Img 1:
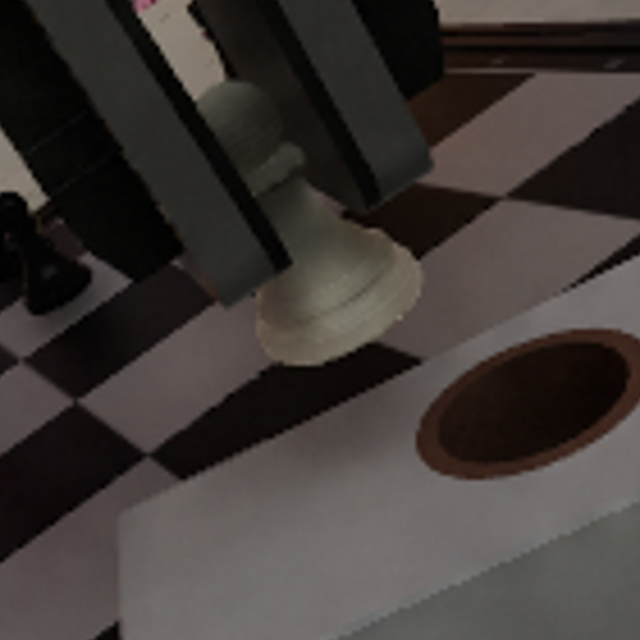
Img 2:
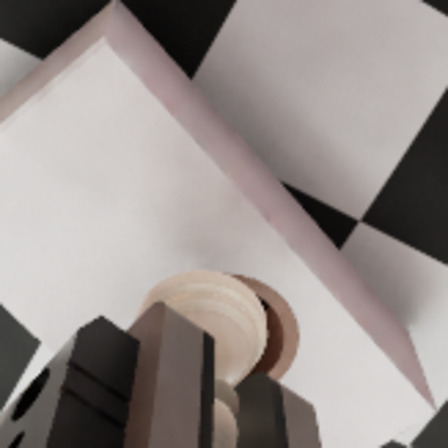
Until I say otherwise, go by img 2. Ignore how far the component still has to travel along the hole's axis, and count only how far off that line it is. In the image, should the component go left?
No
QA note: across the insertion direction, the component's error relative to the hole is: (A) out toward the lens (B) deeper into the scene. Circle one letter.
A
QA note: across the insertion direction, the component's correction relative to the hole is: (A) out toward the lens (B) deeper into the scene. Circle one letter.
B
